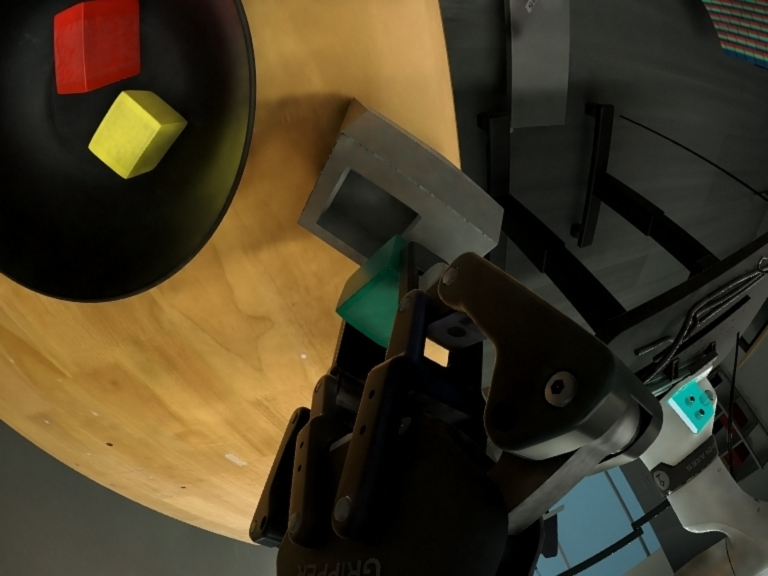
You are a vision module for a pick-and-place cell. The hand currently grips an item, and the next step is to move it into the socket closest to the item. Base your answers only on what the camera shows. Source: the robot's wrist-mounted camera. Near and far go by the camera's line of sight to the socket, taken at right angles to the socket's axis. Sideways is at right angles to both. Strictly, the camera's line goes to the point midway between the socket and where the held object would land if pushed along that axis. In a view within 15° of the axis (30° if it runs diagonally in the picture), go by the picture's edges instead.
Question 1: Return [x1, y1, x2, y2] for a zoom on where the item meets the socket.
[250, 110, 540, 400]
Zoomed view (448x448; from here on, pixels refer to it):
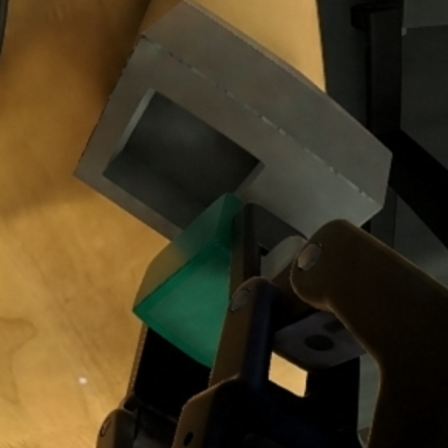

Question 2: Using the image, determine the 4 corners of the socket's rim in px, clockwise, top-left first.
[150, 84], [268, 166], [200, 242], [101, 175]

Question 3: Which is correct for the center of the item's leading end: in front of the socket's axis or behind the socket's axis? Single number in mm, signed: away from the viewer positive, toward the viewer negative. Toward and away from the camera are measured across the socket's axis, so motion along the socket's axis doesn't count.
16.0

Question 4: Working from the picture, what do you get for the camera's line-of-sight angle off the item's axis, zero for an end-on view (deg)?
33

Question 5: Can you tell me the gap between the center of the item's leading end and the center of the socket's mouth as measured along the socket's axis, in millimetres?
6.6

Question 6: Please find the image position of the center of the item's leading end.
[228, 262]

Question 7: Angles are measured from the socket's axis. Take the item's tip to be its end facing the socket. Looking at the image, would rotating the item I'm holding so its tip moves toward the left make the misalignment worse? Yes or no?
Yes

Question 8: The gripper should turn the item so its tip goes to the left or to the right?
So the tip goes to the right.

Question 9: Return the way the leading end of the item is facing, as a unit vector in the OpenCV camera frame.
[0.11, -0.56, 0.82]

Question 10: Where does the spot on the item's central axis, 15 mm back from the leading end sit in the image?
[224, 292]

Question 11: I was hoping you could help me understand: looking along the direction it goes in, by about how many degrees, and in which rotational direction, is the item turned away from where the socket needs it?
11° clockwise

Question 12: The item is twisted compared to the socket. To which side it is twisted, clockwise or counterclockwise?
Clockwise

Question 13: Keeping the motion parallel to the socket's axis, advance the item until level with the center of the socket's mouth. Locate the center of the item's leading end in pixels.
[235, 247]

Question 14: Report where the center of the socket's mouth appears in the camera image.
[177, 170]

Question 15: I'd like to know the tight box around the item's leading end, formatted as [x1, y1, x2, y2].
[147, 186, 312, 326]

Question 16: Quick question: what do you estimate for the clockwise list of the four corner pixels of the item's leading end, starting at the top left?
[147, 261], [229, 186], [312, 263], [227, 326]

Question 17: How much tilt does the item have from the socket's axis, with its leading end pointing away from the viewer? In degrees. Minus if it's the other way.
18

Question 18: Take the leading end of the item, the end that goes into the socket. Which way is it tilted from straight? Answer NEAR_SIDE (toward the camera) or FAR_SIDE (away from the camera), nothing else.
FAR_SIDE

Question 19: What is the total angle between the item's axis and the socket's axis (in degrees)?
19
